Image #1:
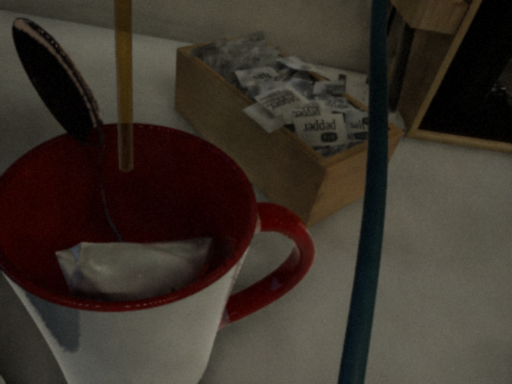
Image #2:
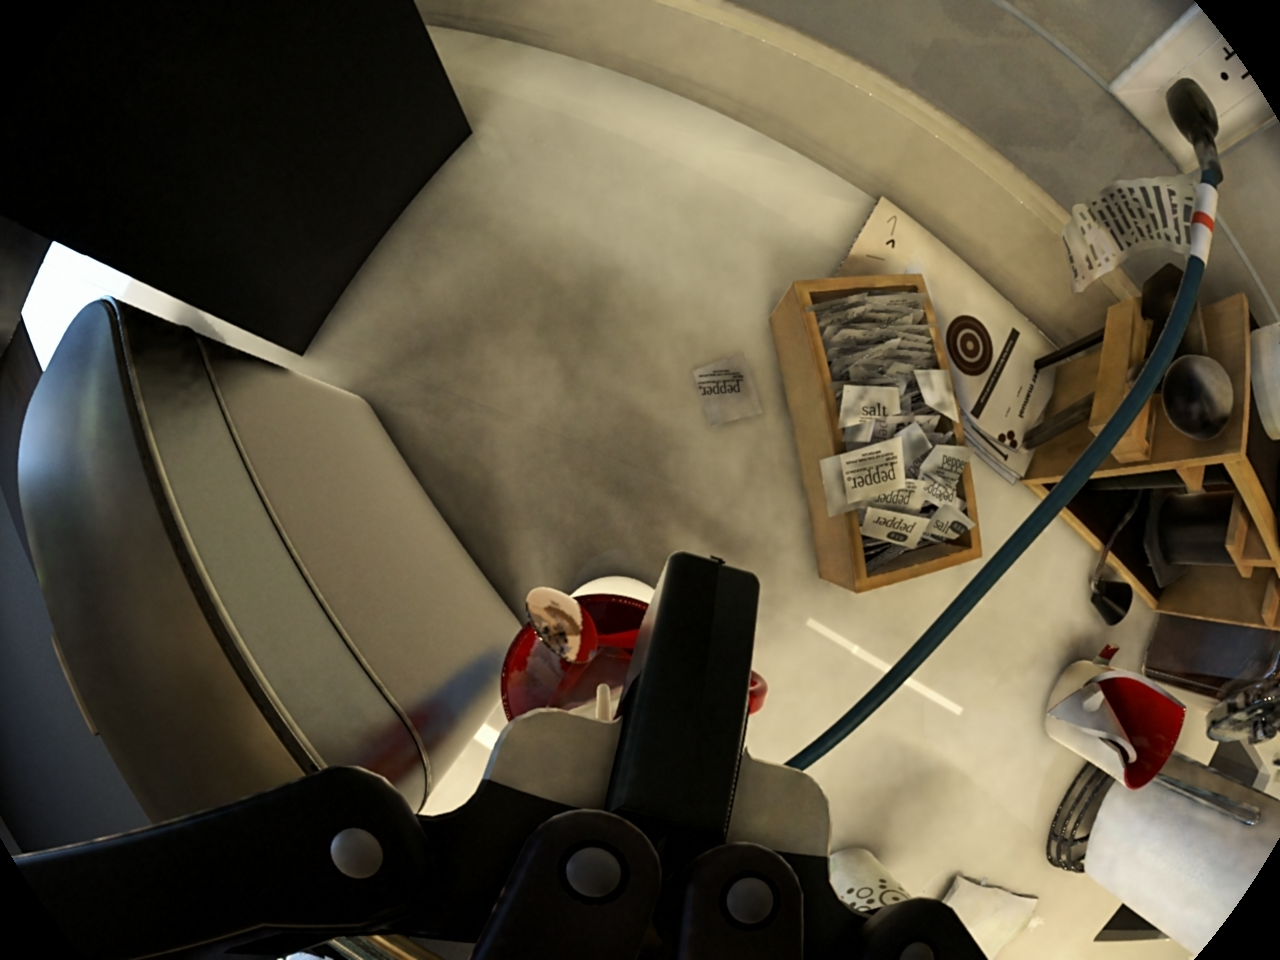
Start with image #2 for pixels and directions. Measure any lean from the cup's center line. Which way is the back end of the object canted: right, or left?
It's canted right.
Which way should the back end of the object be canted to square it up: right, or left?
It should be canted left.
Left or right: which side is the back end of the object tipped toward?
Right
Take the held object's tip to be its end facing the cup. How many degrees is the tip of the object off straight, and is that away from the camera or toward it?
9°, away from the camera
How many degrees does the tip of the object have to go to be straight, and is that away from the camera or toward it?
9°, toward the camera
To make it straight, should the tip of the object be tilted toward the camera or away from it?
The tip should be tilted 9° toward the camera.
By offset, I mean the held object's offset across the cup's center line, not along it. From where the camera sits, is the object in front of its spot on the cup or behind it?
in front
